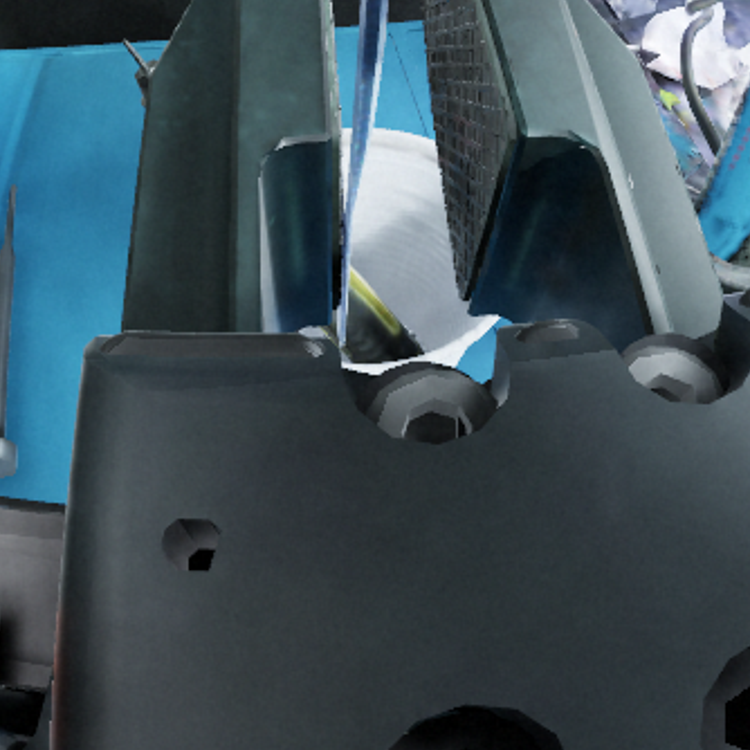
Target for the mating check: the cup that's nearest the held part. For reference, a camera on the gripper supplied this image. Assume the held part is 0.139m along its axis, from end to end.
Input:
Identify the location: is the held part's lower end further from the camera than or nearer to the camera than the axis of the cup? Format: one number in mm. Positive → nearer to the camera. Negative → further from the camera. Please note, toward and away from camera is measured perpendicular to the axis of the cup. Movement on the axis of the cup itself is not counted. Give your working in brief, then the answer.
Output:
Leading end at (342, 331), cup at (363, 234)
Gap along the axis ≈ 1.6 mm
Pushed straight in, it lands at (341, 335)
Its miss has a component of 102.1 px nearer to the camera
Scale that way ≈ 3.81 px/mm
Offset = 102.1 / 3.81 = 26.8 mm
Answer: 26.8

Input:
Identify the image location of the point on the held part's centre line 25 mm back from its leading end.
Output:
(344, 252)

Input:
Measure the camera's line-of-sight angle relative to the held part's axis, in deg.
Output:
34

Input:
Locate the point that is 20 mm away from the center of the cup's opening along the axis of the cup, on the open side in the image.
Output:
(366, 171)

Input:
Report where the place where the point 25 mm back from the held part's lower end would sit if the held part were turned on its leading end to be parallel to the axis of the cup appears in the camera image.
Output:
(344, 254)

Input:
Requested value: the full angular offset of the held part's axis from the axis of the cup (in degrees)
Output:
1
